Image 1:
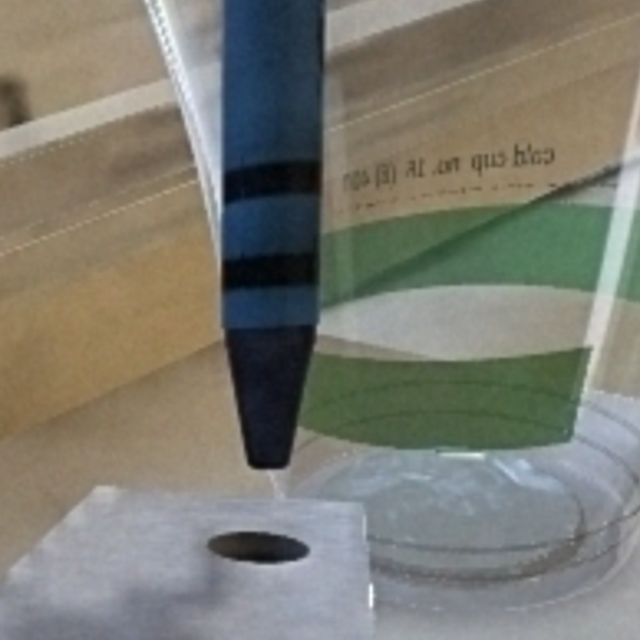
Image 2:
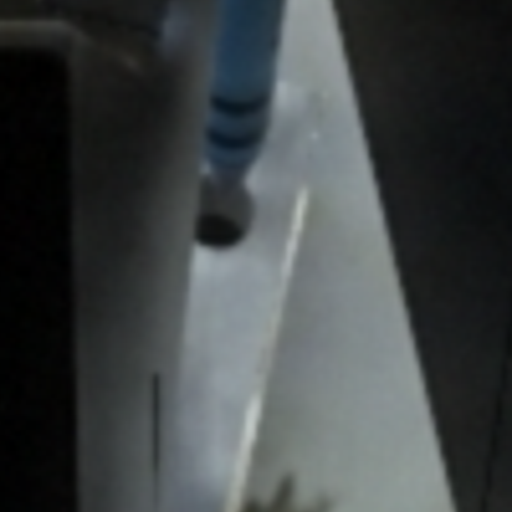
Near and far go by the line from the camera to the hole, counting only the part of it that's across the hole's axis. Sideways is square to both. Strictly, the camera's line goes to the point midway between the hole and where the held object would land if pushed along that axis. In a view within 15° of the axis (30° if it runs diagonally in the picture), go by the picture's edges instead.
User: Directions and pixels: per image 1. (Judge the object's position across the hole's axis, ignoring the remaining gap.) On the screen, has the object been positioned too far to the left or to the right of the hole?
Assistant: It has been positioned too far to the right.
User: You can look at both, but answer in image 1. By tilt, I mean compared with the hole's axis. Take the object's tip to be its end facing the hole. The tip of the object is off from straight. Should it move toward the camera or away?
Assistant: away
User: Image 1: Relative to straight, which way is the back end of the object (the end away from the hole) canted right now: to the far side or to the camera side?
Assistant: Far side
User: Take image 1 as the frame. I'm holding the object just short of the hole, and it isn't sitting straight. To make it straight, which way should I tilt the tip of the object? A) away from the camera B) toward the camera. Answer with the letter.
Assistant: A
